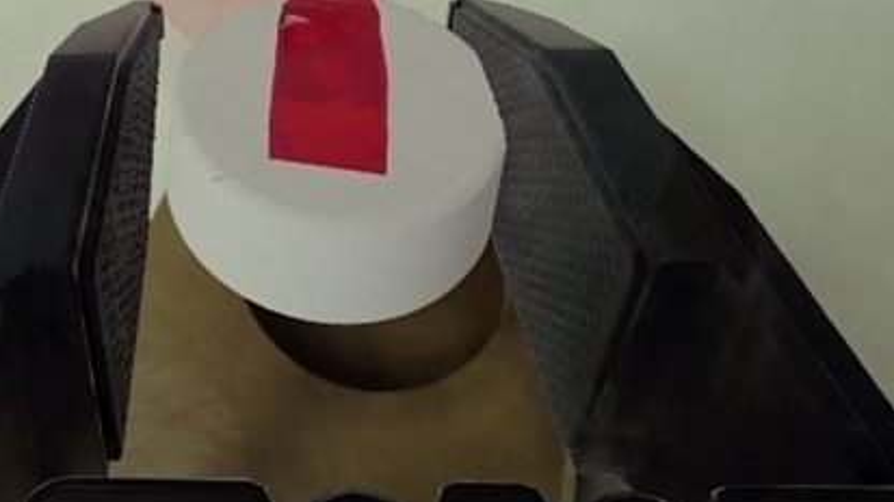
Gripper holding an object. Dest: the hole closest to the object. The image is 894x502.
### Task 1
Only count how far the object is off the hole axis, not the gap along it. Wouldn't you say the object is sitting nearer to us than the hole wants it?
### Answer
Yes
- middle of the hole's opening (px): (371, 241)
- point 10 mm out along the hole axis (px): (373, 210)
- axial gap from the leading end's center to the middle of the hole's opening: 26.9 mm

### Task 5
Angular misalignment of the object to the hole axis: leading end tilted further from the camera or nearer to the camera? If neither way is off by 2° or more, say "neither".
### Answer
nearer
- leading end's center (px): (328, 171)
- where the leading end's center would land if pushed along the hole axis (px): (330, 261)

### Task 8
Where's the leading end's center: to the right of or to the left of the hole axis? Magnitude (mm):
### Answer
left, 6.0 mm

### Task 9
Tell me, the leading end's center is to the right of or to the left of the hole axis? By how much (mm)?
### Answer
left, 6.0 mm
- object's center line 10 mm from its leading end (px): (335, 115)
